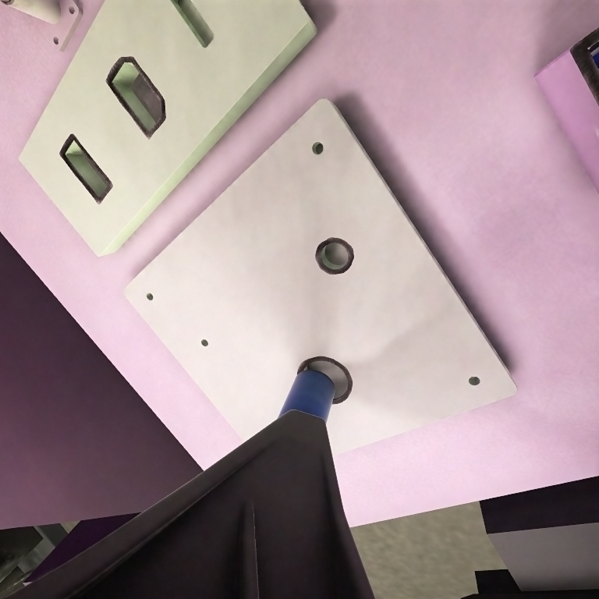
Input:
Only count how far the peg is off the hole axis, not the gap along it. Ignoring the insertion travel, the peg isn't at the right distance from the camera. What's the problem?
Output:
It's too far from the camera.
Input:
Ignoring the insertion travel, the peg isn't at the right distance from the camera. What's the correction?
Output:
Bring it closer to the camera.
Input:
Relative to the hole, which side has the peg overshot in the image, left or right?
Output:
Left
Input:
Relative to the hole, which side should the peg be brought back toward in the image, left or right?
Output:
Right
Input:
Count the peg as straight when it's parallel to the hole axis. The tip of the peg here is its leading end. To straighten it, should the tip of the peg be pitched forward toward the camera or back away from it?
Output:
The tip should be pitched back away from the camera.
